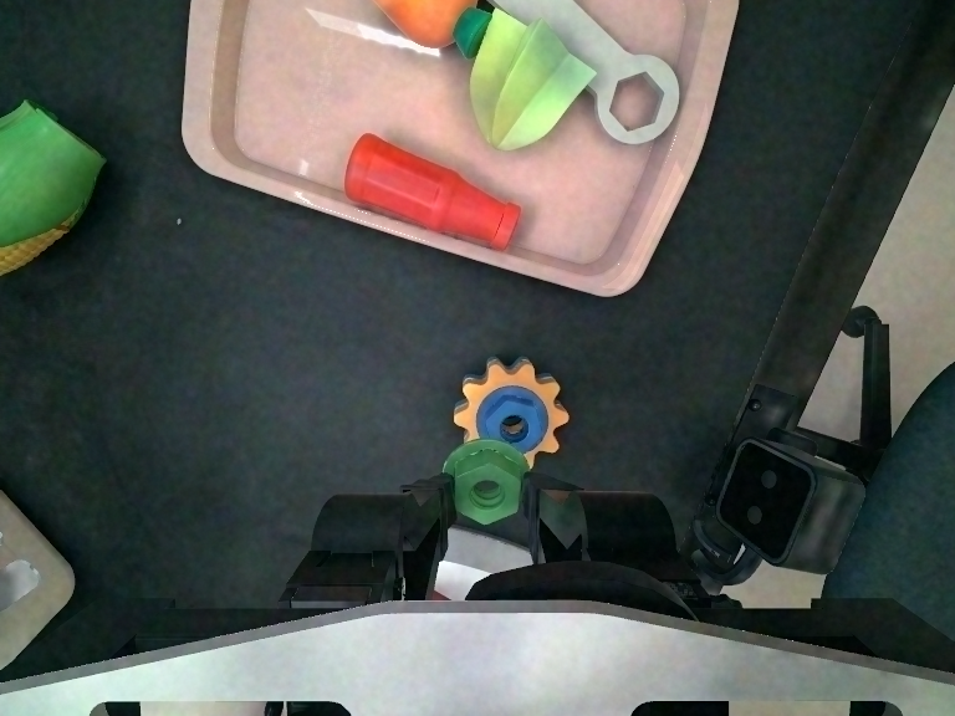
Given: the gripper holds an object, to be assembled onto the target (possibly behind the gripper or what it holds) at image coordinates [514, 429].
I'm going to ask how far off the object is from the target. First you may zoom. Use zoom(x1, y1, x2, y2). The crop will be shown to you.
zoom(390, 380, 590, 580)
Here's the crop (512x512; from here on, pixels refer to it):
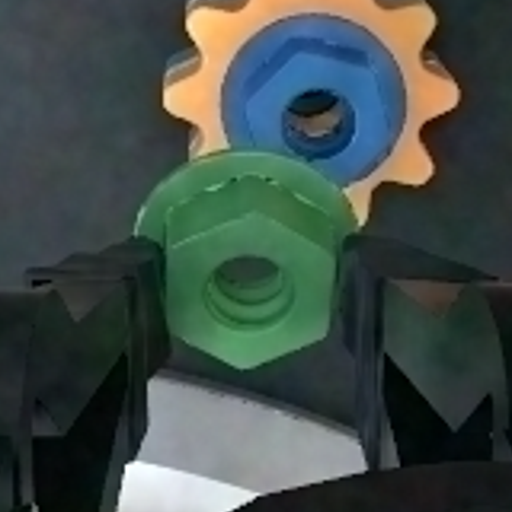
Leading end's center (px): [246, 243]
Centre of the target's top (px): [318, 124]
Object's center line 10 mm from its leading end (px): [248, 284]
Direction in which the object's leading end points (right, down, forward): [-0.01, -0.35, 0.94]
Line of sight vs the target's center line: 19.4 degrees
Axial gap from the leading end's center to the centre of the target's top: 29.8 mm
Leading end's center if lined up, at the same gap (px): [335, 188]
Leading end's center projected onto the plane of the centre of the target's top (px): [241, 172]

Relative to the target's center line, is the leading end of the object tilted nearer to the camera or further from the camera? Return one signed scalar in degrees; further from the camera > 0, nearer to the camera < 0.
-10.2

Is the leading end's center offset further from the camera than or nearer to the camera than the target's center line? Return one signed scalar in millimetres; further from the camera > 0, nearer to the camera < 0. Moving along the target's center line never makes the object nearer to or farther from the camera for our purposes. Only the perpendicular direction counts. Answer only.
6.4

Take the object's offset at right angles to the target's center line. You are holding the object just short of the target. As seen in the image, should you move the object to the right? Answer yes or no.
Yes

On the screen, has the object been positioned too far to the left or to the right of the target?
It has been positioned too far to the left.
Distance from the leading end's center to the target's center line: 16.0 mm
